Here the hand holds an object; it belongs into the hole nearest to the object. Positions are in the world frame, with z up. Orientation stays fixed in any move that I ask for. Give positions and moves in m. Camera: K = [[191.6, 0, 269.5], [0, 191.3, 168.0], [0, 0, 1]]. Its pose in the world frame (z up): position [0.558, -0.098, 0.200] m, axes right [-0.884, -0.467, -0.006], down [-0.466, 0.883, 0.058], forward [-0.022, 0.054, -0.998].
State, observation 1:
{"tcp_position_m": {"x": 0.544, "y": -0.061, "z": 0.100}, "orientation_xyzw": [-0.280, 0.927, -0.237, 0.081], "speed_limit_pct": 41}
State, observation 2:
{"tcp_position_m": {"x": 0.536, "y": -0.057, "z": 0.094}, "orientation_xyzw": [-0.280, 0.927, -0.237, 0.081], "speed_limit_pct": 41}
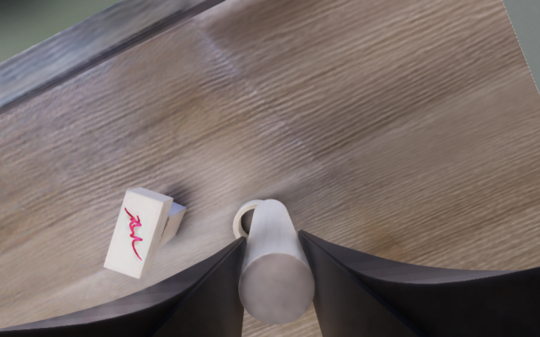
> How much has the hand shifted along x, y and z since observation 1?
{"x": -0.008, "y": 0.004, "z": -0.006}
